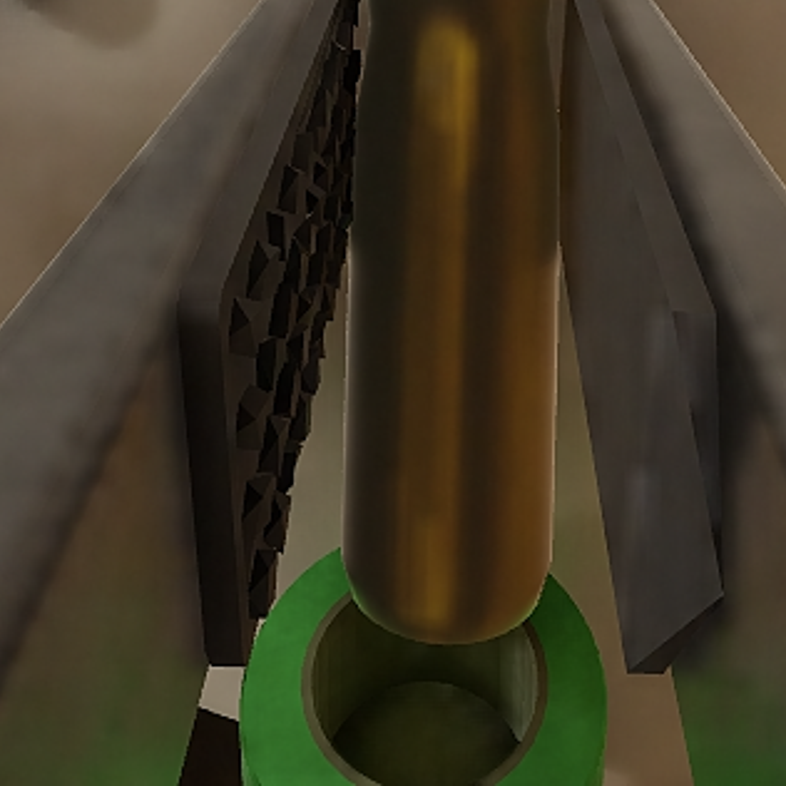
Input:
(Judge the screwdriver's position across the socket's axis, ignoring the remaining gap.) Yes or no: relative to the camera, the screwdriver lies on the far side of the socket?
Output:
Yes
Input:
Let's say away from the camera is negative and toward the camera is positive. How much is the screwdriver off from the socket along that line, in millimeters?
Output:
-4 mm
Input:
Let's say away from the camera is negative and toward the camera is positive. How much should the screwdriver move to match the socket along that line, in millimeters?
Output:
+4 mm
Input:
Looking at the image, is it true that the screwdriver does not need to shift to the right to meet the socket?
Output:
Yes
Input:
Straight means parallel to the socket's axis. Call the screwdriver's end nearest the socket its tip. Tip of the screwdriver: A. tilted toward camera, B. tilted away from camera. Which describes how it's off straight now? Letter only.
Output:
A
